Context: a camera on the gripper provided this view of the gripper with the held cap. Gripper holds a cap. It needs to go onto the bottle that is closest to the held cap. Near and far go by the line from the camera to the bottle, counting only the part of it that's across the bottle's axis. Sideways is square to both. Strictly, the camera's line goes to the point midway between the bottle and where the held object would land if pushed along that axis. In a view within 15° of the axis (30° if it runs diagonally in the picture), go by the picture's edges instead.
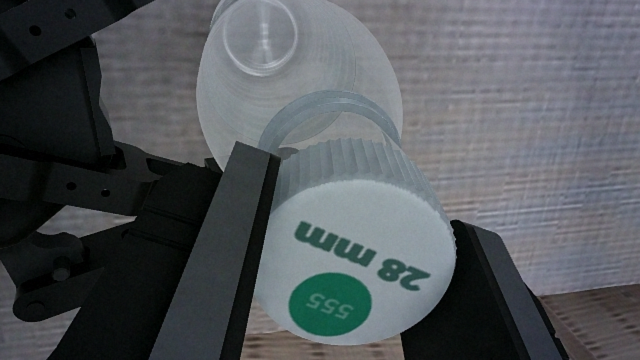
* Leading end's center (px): x=345, y=222
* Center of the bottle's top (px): x=349, y=201
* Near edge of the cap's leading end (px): x=305, y=145
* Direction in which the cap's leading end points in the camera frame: [-0.04, -0.44, 0.89]
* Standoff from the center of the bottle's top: 5.2 mm
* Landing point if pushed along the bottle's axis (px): x=338, y=207
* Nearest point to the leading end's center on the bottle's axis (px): x=357, y=215
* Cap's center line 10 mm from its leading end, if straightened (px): x=362, y=256

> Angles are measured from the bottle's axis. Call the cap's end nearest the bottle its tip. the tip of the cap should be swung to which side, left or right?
left

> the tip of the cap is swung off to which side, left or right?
right
